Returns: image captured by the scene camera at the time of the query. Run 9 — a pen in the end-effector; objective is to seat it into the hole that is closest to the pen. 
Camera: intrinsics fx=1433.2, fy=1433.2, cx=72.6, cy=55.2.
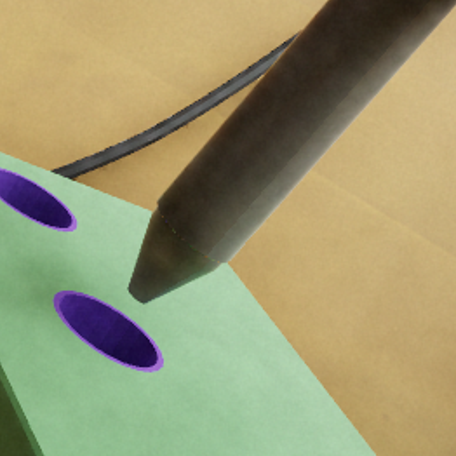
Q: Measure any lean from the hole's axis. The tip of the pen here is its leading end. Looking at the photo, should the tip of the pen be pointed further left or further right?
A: It should be pointed further right.
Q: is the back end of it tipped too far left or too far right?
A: right
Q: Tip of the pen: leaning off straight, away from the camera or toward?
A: Away
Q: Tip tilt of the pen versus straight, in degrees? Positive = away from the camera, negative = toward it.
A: +2°
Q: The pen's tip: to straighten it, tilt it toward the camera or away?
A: Toward, by 2°.
